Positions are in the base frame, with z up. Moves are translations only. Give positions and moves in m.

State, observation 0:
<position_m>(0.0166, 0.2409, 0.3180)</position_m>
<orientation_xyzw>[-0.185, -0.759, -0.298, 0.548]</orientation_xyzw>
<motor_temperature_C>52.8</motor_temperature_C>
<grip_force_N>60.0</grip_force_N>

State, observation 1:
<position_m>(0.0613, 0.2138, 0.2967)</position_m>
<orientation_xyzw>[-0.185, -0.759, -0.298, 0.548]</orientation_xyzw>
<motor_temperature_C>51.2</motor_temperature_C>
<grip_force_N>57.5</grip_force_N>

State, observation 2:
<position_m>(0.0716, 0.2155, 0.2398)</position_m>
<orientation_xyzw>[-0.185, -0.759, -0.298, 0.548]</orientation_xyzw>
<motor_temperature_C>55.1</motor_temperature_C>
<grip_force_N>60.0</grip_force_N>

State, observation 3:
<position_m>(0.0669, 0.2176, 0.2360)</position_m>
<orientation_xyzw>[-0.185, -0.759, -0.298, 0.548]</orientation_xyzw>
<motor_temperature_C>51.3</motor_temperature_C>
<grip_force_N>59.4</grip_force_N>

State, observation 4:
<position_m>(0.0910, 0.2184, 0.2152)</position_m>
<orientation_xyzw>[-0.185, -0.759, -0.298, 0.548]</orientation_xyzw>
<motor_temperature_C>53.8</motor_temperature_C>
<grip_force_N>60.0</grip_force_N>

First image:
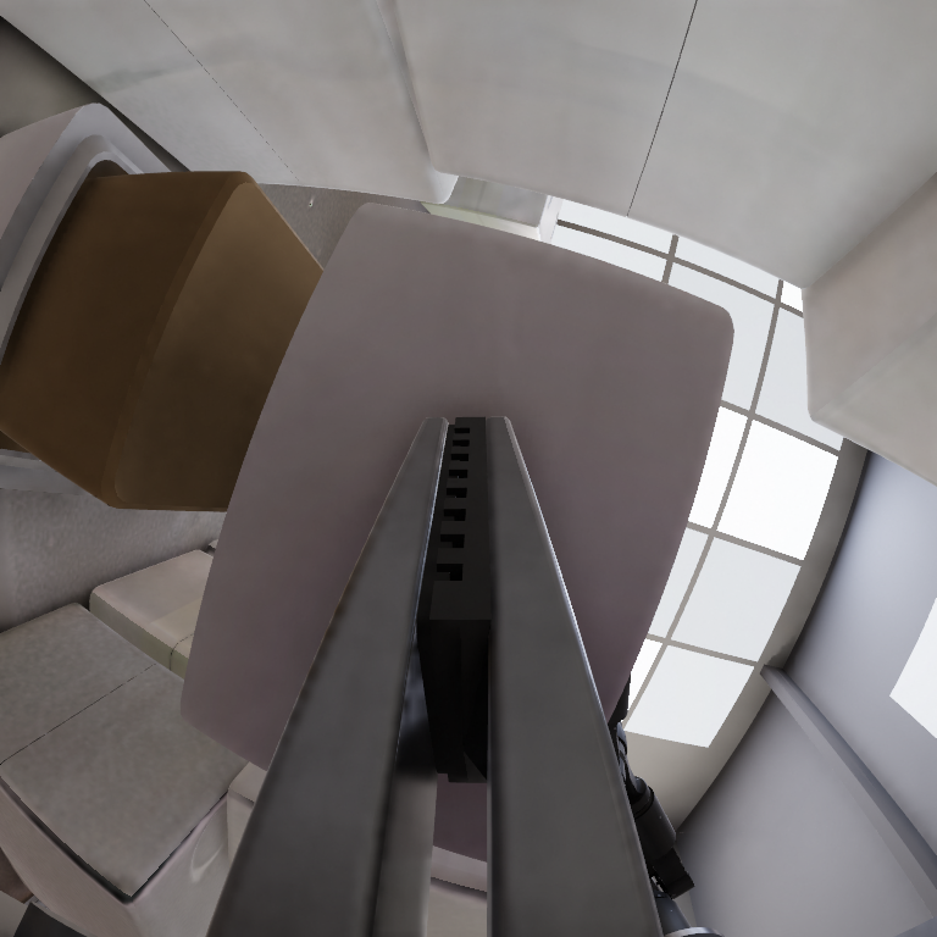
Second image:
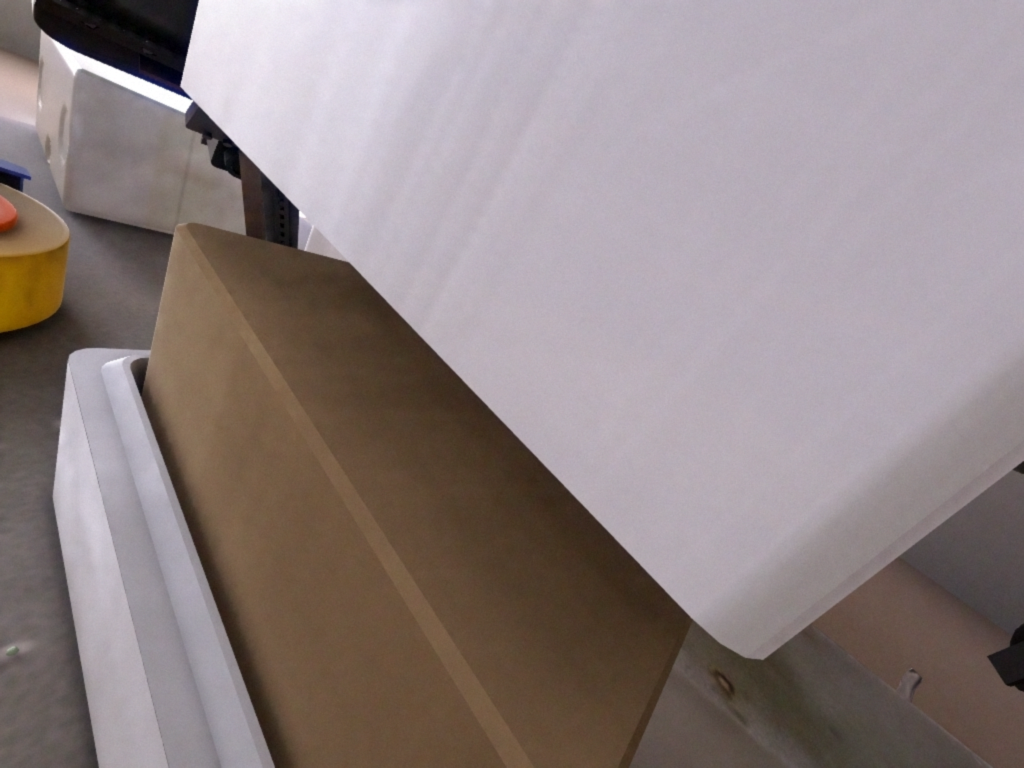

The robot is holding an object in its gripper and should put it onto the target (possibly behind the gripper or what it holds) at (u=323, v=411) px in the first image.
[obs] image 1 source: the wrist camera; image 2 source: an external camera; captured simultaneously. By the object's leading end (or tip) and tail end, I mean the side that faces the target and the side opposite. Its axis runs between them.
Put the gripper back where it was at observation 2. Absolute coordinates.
(0.0716, 0.2155, 0.2398)

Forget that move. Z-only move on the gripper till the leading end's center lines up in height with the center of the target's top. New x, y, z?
(0.0910, 0.2184, 0.1835)
